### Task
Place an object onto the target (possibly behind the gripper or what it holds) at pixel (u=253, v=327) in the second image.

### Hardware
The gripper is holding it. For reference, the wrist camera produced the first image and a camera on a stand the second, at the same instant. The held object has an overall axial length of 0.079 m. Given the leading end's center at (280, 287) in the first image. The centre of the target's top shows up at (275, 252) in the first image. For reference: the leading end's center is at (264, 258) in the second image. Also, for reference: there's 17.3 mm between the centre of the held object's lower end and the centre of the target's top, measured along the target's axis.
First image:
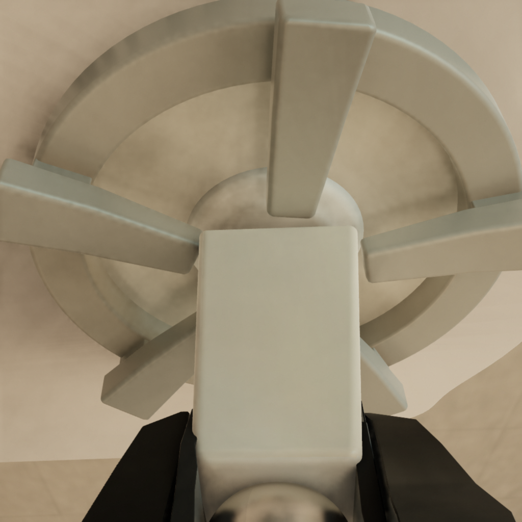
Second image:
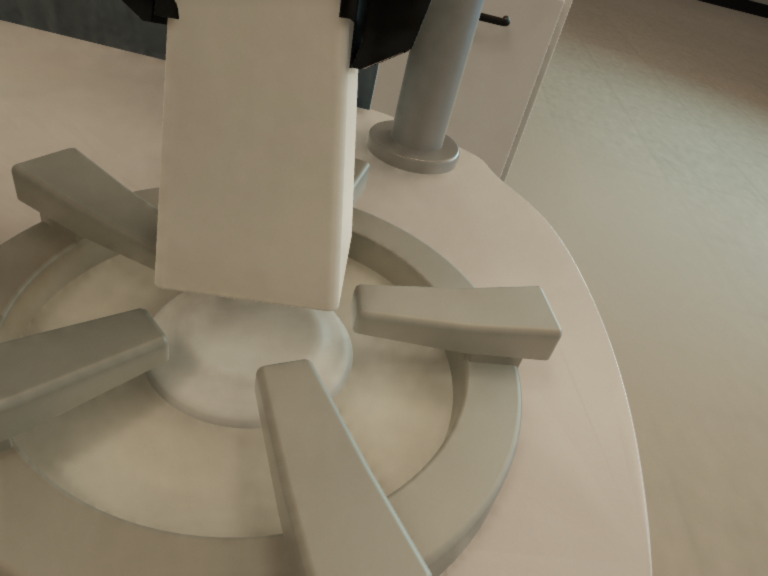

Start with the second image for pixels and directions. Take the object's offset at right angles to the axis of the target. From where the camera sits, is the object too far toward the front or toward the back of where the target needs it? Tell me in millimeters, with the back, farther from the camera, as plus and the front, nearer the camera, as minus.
+4.4 mm

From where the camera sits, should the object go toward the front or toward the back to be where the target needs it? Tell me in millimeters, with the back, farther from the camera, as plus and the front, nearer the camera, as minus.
-4.4 mm

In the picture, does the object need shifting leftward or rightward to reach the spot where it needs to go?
It needs shifting leftward.

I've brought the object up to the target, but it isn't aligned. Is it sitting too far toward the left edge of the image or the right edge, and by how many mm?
The right edge, 1.2 mm

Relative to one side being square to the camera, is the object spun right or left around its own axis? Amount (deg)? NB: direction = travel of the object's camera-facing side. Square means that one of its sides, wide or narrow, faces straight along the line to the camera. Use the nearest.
Left, 10.7°

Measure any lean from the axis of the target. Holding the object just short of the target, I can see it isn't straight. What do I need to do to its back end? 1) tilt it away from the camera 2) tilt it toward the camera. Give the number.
2

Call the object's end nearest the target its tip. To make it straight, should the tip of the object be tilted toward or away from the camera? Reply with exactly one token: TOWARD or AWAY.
AWAY

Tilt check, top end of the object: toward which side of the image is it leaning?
Left

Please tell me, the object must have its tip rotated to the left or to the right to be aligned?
To the left.

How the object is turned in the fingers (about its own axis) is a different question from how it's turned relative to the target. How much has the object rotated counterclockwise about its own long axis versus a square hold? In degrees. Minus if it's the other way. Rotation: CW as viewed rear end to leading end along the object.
0.8
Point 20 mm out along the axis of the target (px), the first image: (280, 308)
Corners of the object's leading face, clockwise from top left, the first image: (198, 229), (357, 224), (353, 339), (215, 342)
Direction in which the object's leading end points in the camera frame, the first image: [0.03, -0.61, 0.79]
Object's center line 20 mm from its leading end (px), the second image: (268, 172)
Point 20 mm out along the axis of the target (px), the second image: (258, 259)
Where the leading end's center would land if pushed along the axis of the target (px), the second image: (259, 315)
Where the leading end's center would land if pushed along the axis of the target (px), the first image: (276, 240)

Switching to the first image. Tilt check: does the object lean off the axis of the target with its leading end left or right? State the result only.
Right

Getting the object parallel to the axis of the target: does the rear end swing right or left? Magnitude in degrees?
Right, 3.4°
